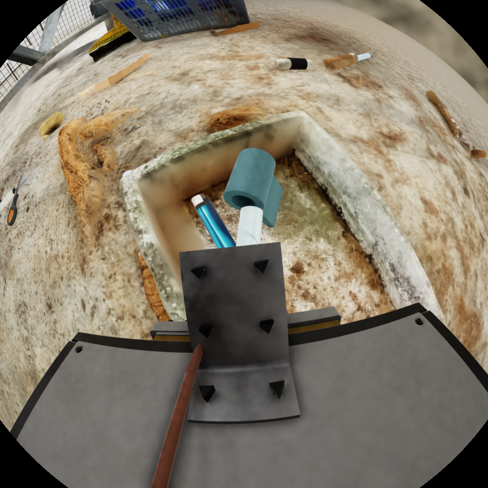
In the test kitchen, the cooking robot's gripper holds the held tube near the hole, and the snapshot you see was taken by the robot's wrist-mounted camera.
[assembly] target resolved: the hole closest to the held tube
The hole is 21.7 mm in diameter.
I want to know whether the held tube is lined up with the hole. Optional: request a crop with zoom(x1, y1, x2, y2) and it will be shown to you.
zoom(200, 150, 300, 250)
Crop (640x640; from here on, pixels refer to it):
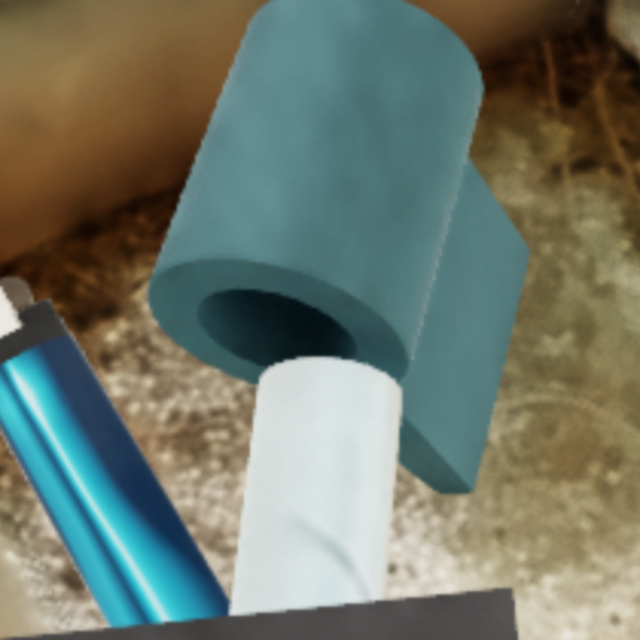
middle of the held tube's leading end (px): [330, 387]
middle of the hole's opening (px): [276, 334]
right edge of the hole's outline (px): [356, 358]
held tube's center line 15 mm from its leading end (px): [319, 494]
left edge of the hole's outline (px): [196, 310]
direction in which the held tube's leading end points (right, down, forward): [0.11, -0.96, 0.26]
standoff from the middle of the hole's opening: 4.0 mm
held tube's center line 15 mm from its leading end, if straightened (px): [300, 489]
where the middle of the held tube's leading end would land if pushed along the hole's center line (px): [338, 361]

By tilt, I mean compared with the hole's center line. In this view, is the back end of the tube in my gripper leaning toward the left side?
No

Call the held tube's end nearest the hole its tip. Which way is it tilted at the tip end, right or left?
left

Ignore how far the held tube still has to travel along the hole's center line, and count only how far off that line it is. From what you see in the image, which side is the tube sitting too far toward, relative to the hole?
The right

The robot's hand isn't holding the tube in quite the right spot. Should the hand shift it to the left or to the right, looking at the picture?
It should shift it to the left.

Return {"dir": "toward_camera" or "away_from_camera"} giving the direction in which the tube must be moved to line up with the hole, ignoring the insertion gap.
{"dir": "toward_camera"}

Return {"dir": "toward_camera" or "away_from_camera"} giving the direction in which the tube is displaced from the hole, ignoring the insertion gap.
{"dir": "away_from_camera"}
